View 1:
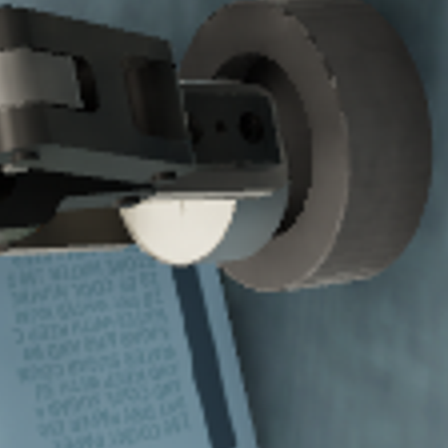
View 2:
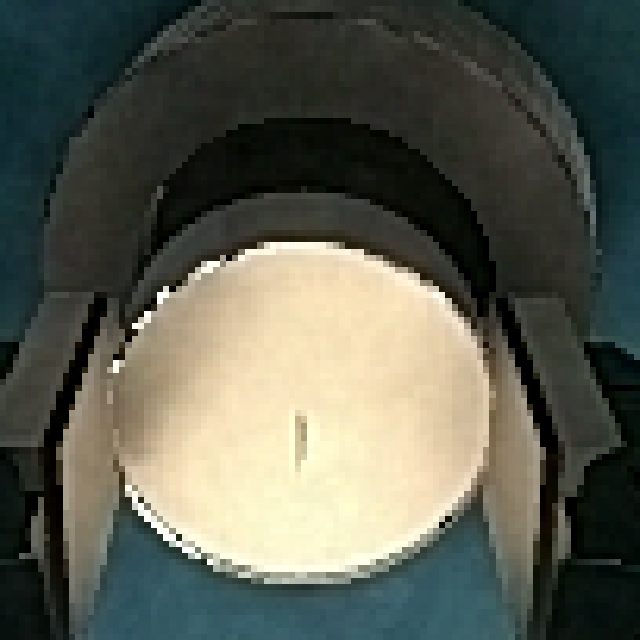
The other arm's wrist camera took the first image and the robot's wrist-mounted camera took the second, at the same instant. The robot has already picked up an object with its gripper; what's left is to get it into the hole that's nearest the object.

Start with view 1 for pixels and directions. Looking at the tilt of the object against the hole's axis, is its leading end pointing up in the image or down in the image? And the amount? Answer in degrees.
Down, 1.8°

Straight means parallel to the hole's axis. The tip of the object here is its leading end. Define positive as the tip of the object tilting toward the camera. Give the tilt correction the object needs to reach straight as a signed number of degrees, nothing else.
8.1

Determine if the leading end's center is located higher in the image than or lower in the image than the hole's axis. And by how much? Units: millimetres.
Lower, 4.2 mm
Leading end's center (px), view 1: (226, 169)
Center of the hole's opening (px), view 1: (254, 146)
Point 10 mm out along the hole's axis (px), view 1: (215, 151)
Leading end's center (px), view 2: (301, 356)
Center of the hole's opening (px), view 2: (312, 289)
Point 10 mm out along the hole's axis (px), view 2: (299, 327)
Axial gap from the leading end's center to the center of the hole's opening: 8.4 mm
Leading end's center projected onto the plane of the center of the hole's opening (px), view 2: (312, 324)
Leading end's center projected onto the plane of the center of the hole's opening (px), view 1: (258, 165)

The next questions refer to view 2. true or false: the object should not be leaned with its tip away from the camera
true

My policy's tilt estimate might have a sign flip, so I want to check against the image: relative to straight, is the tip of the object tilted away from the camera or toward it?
The tip is tilted away from the camera.
